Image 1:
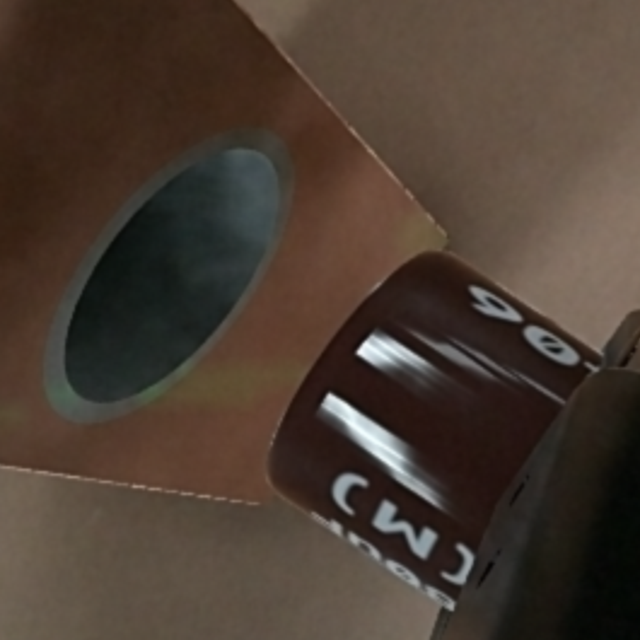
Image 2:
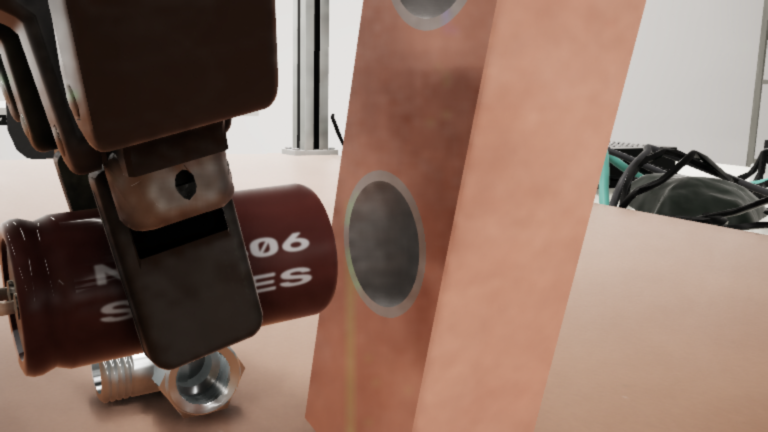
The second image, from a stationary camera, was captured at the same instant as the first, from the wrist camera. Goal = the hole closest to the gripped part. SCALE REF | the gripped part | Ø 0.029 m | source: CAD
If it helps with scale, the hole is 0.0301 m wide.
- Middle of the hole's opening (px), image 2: (381, 244)
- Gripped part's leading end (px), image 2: (309, 247)
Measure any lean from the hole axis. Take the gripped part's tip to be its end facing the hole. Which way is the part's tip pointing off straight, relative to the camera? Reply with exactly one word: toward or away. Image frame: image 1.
toward
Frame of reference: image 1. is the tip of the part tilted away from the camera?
no
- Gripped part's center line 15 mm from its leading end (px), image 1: (480, 448)
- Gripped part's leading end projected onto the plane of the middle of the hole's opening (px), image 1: (184, 254)
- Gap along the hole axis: 20.9 mm
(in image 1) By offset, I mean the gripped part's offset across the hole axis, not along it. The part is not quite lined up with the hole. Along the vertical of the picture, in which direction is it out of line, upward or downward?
Upward
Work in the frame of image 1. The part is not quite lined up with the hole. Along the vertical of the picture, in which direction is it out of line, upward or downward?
Upward
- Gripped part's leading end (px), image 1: (355, 364)
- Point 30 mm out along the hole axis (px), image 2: (266, 256)
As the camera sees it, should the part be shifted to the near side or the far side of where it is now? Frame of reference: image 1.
the far side
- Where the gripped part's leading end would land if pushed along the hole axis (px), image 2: (388, 239)
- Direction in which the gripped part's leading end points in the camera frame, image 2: [0.85, -0.14, 0.51]
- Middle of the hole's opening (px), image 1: (179, 277)
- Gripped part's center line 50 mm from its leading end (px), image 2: (69, 289)
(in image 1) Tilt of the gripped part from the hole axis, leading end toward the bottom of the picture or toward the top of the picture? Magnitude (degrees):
Up, 1 degree
